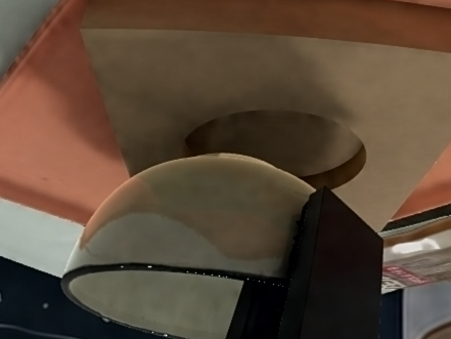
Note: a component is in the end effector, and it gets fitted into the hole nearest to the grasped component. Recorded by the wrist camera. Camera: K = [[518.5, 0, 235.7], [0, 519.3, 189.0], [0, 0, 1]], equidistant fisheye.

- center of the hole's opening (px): (273, 161)
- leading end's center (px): (232, 181)
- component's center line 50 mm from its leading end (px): (217, 299)
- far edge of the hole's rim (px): (269, 198)
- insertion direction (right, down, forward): [0.05, -0.91, 0.41]
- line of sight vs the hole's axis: 62.3°
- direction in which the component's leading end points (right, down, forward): [0.11, -0.89, 0.45]
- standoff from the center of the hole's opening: 7.4 mm
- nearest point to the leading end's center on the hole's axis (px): (272, 177)
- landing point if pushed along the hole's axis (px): (233, 165)
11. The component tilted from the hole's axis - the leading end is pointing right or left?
right
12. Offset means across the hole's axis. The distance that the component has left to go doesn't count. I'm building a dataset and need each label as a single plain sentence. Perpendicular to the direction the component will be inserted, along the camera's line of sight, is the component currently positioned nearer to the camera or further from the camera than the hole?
It is positioned further from the camera.
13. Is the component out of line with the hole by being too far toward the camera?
No
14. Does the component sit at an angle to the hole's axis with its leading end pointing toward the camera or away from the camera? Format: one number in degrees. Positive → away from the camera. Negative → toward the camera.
2.6
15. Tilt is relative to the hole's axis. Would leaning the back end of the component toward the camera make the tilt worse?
Yes
